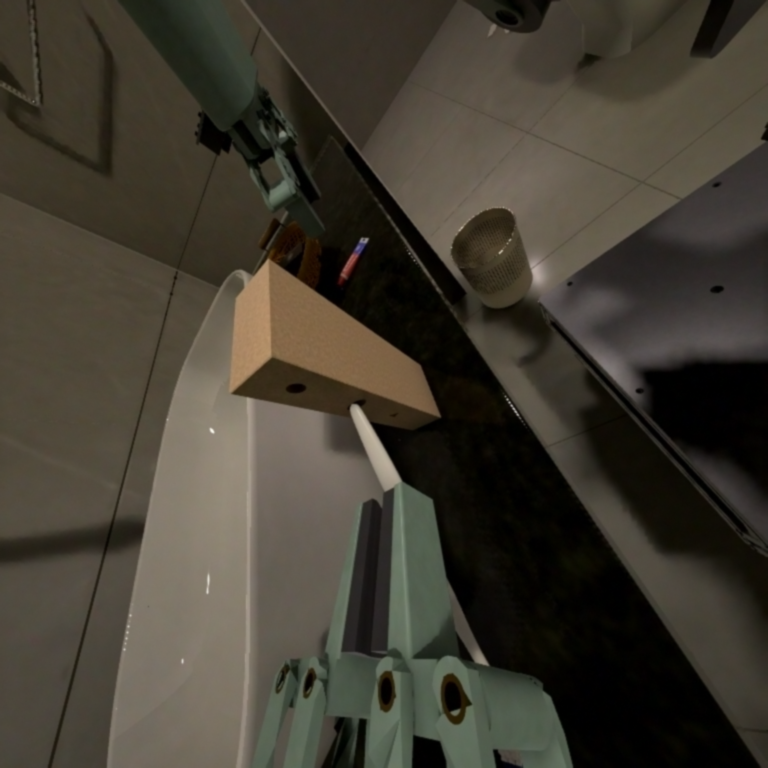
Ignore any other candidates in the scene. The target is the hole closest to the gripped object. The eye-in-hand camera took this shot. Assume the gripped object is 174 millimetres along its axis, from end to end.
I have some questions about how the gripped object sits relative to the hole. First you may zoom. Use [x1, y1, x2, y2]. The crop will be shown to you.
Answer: [290, 370, 420, 500]
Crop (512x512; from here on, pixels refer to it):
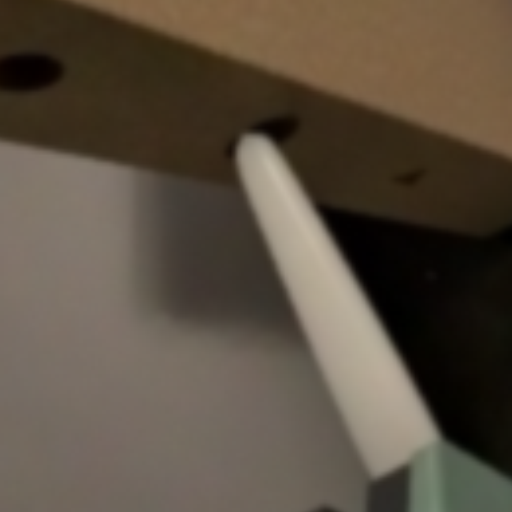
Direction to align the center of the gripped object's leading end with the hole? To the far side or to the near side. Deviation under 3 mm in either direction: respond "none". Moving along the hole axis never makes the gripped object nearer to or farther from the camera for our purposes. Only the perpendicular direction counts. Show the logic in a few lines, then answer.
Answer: Leading end at (245, 135), hole at (262, 137)
Gap along the axis ≈ 1.0 mm
Pushed straight in, it lands at (244, 129)
Its miss has a component of 12.2 px to the near side
Scale that way ≈ 2.83 px/mm
Offset = 12.2 / 2.83 = 4.3 mm
Answer: far side
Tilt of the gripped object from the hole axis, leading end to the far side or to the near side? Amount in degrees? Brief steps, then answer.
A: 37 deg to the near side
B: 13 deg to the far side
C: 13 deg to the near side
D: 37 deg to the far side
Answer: If it were straight, the gripped object would be seen about 66° from end-on
It's seen about 79° from end-on
Its tail end leans 79 - 66 = 13° to the far side, so its leading end points to the near side
Answer: C
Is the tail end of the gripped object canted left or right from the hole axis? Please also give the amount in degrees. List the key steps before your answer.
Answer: Leading end at (245, 135)
30 mm back along its center line: (341, 328)
If it were straight, that would be at (289, 344)
The difference has a component of 55.4 px right
At about 7.62 px/mm, that's 55.4 / 7.62 = 7.3 mm
Its tail end leans asin(7.3 / 30) = 14° that way, so its leading end points left
Answer: right, 14 deg
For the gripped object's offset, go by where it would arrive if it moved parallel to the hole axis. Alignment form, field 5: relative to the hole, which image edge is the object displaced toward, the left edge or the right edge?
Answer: Left edge
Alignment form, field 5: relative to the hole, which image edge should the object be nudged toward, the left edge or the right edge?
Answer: Right edge
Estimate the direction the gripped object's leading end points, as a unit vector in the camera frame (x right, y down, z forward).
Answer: [-0.46, -0.86, 0.21]
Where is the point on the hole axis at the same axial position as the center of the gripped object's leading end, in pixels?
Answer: (264, 143)
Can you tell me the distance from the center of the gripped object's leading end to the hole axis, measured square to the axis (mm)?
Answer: 4.9 mm
